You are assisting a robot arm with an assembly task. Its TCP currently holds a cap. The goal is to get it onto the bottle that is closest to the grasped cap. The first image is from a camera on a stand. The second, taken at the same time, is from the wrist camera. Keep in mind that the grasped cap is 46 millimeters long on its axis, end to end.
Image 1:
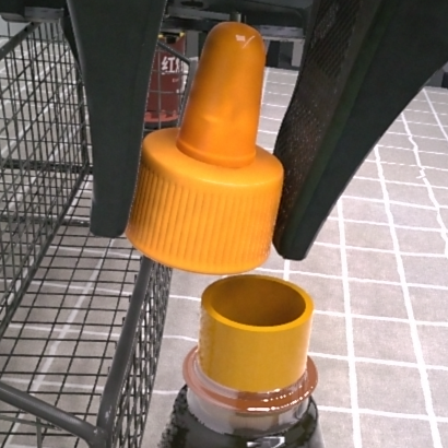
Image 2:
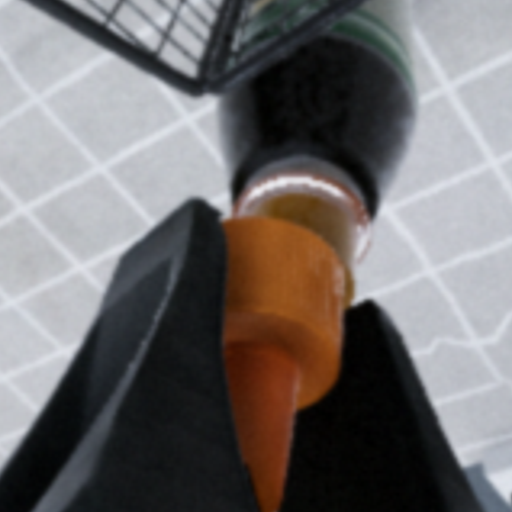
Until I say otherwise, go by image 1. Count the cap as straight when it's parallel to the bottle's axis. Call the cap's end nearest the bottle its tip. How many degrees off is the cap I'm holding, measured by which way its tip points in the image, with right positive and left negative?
-7.0°
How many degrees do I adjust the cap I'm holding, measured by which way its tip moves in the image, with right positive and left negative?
7.0°
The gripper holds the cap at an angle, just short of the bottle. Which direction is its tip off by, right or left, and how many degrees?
Left, 7.0 degrees
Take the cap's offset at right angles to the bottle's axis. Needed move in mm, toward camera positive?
3.5 mm
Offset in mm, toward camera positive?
-3.5 mm
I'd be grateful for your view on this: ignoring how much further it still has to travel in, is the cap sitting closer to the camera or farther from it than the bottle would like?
farther
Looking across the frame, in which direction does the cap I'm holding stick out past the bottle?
To the left.
